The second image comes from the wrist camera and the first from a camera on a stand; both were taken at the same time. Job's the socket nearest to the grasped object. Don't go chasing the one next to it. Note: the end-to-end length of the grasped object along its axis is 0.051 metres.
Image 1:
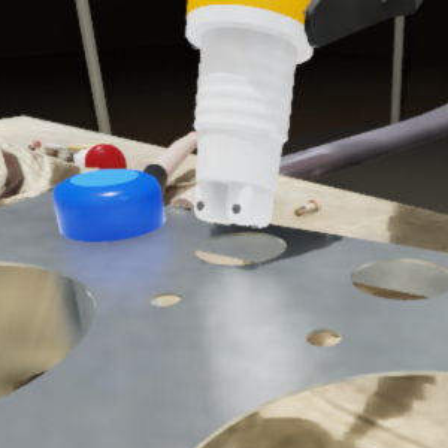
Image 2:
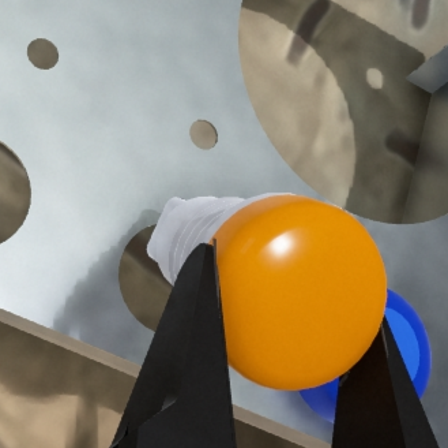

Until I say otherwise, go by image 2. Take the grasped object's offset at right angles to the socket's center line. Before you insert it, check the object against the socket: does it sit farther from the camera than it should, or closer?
Farther
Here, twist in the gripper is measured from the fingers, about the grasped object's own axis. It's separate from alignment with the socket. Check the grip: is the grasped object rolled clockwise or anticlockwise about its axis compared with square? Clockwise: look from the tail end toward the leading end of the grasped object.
Clockwise
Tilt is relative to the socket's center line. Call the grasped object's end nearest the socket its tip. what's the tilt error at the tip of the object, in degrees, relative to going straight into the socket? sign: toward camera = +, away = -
-14°
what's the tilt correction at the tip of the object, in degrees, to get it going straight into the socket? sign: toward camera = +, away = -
+14°
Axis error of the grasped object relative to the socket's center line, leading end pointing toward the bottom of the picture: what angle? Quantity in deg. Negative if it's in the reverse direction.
-18
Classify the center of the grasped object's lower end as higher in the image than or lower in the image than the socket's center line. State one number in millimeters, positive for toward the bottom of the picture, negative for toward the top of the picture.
-6.0
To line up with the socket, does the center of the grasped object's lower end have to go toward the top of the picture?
No
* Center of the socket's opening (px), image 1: (240, 247)
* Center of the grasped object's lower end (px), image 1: (232, 225)
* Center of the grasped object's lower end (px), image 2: (186, 236)
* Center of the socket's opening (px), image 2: (171, 278)
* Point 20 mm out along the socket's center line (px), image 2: (220, 259)
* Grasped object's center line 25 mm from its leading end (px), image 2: (239, 265)
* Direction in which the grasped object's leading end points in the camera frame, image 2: [-0.31, -0.15, 0.94]
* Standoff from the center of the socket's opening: 7.7 mm
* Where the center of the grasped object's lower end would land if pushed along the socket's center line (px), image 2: (169, 245)
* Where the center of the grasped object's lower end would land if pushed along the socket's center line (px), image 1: (234, 257)
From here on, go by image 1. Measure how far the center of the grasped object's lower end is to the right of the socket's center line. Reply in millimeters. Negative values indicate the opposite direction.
-1.6
